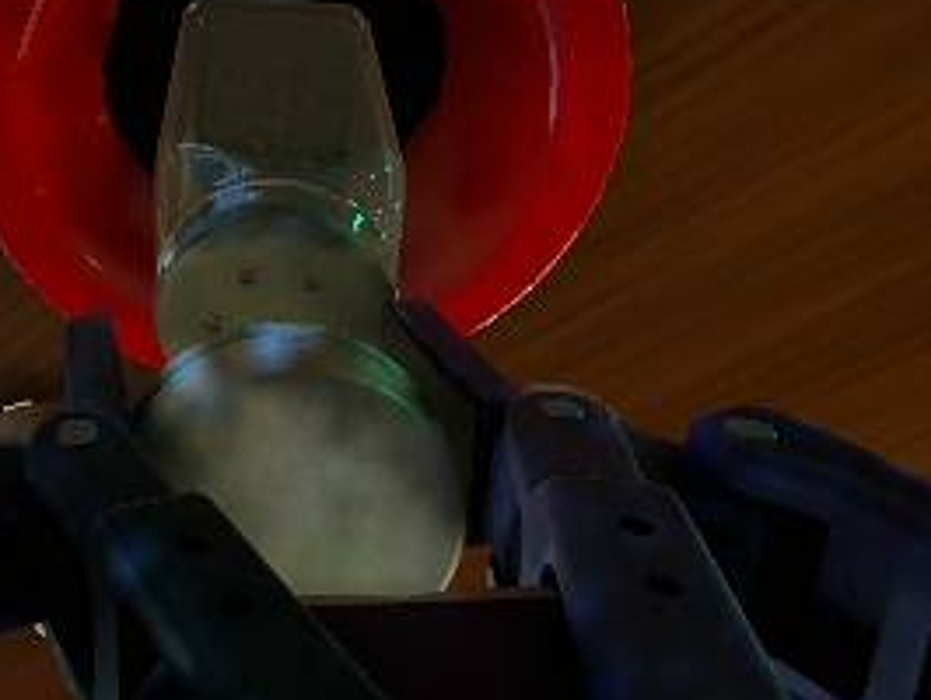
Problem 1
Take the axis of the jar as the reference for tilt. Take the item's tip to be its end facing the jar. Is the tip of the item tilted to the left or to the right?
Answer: The tip is tilted to the left.
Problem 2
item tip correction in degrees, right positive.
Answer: 10
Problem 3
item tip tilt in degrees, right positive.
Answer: -10
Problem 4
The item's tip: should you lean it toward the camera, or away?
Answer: toward
